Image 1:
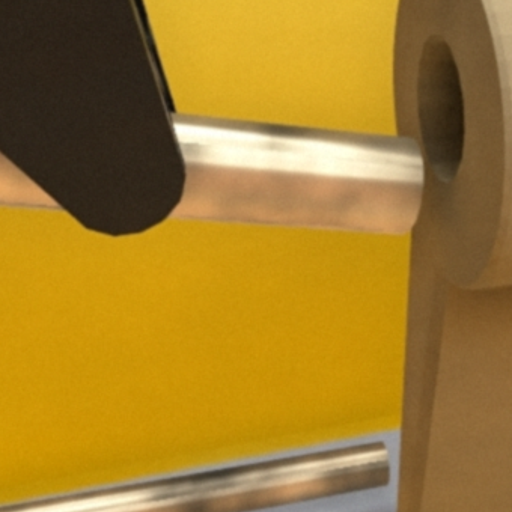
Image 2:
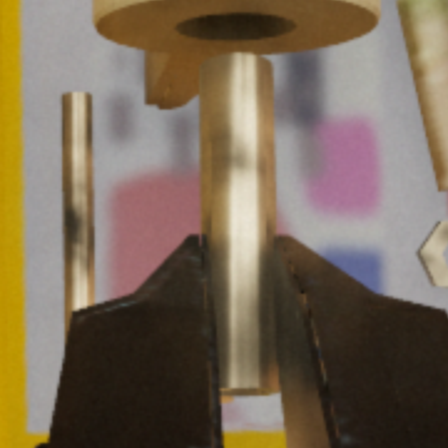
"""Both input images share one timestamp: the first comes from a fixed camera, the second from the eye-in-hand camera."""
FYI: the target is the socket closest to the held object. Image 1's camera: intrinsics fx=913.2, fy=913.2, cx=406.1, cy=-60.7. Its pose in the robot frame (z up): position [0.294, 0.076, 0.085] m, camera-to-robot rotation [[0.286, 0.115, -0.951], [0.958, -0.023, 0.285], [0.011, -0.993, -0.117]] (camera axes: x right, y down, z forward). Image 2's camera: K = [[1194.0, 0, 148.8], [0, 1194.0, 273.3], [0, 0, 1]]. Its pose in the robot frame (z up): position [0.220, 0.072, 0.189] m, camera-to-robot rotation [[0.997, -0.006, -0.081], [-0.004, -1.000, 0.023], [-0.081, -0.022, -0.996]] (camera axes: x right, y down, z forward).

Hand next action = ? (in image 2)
Tilt the held object's back end 11° away from the camera, pivoting on its leading end. Shift the held object 7.0 mm towards the camera. Then guide it straight in.
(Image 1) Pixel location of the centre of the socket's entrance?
[439, 107]
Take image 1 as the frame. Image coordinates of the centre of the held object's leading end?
[406, 185]
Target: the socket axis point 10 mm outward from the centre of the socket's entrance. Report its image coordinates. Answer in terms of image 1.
[329, 116]
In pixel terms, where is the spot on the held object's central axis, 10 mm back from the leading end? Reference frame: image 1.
[297, 175]
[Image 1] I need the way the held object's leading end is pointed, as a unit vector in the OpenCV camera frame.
[0.93, 0.17, 0.31]
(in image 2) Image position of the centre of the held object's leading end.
[236, 67]
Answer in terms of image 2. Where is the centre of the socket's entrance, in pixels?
[235, 27]
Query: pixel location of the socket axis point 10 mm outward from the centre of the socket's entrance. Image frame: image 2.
[236, 120]
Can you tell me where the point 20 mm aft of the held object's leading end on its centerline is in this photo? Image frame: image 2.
[238, 238]
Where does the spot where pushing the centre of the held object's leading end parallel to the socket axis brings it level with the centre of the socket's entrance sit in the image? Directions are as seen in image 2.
[235, 41]
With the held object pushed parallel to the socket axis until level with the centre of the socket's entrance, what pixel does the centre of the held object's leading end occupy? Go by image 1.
[437, 182]
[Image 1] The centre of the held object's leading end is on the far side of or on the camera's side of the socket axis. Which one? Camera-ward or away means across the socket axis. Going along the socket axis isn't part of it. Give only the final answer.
Far side
